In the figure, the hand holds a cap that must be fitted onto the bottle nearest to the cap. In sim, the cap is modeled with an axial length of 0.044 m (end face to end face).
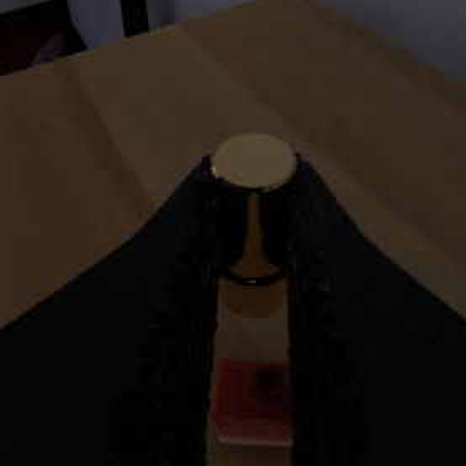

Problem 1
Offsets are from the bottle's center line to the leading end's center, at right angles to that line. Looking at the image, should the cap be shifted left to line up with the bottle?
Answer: No
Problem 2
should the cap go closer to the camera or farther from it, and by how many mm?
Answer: closer to the camera, 12.3 mm
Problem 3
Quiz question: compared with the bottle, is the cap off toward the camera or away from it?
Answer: Away from it
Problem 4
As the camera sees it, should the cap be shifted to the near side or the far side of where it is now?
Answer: the near side
